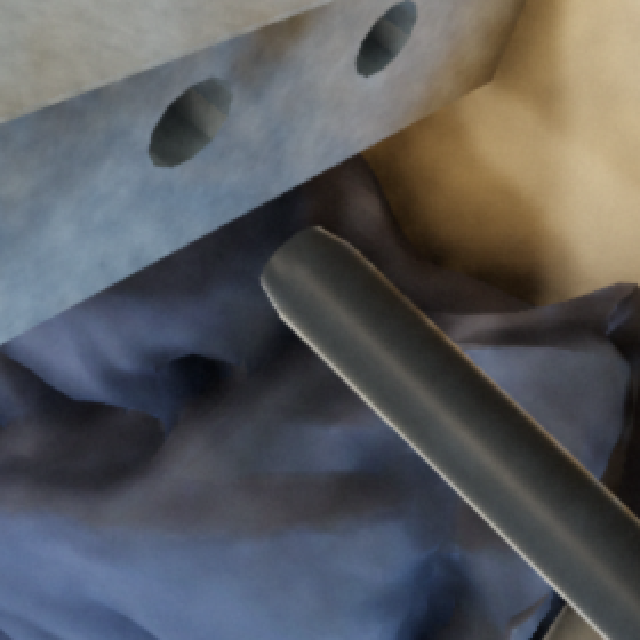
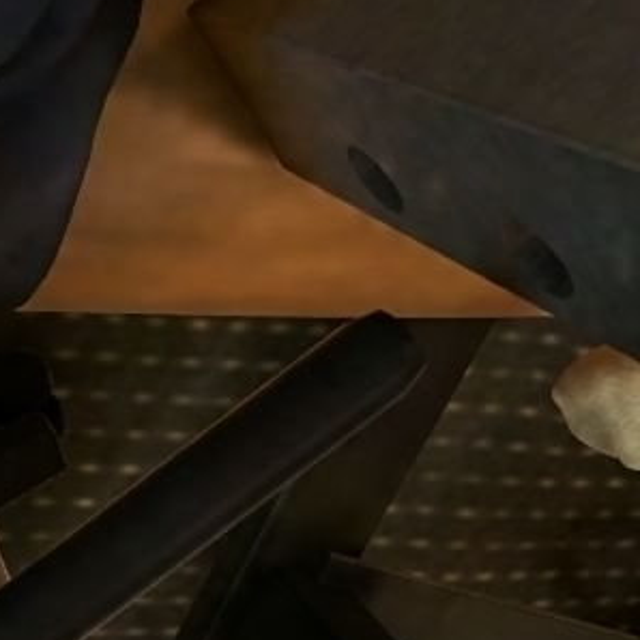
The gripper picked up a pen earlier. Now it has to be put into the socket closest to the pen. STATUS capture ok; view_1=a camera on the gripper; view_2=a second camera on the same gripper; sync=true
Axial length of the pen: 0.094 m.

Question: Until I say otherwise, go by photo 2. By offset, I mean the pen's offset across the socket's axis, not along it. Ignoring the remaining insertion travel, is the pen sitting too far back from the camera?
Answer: No.

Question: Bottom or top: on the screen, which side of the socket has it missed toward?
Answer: top

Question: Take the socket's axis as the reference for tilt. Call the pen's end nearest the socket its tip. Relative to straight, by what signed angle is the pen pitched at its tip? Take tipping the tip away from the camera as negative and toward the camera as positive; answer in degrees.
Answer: -4°

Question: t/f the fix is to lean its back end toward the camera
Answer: false

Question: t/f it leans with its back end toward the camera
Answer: true
